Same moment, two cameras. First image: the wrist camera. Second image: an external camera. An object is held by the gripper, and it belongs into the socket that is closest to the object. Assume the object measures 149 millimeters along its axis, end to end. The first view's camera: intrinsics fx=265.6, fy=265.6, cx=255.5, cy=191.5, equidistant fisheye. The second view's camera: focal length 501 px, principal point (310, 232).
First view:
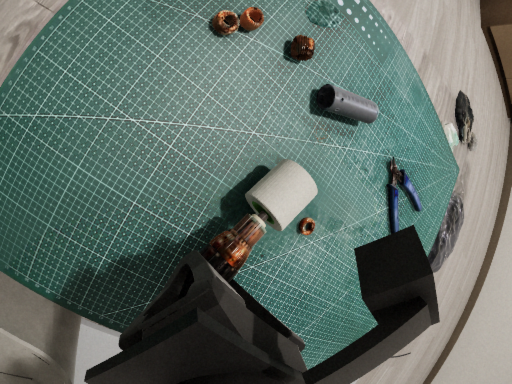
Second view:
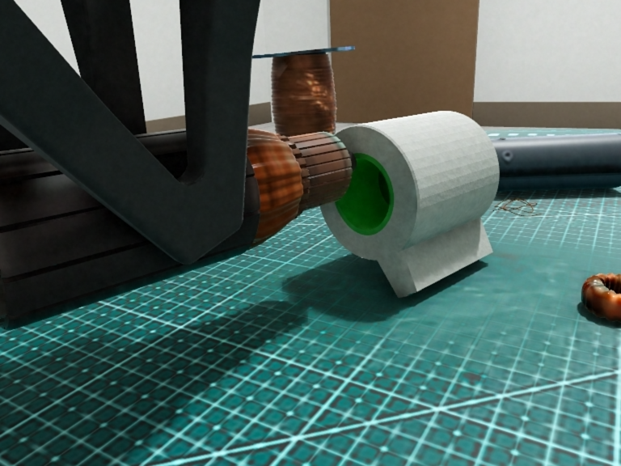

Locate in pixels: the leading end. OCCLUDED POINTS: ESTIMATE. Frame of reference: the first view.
(265, 213)
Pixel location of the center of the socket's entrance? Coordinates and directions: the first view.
(263, 212)
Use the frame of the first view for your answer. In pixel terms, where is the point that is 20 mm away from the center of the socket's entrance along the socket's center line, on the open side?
(244, 231)
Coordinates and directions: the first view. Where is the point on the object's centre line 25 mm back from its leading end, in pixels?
(241, 238)
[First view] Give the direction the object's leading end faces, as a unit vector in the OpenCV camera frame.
[0.69, -0.68, 0.24]
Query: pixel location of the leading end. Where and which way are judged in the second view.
(348, 161)
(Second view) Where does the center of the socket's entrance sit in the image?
(361, 195)
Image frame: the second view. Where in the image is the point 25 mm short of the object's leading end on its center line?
(281, 177)
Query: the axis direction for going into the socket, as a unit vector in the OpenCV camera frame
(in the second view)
[0.74, -0.25, 0.62]
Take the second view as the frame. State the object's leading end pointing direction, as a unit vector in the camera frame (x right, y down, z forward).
[0.72, -0.25, 0.64]
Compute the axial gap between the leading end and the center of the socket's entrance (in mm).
1.5
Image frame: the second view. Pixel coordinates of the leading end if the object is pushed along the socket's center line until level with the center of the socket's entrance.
(352, 160)
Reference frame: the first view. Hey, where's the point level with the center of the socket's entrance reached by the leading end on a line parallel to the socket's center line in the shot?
(266, 212)
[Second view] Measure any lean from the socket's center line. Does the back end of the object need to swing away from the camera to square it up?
Yes
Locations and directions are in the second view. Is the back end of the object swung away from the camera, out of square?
No
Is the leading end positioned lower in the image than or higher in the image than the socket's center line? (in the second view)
Higher
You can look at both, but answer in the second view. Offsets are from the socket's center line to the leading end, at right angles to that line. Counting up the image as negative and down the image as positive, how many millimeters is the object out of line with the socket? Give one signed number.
-10.0 mm
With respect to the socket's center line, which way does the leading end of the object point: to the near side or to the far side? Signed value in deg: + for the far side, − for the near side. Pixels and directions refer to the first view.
-1
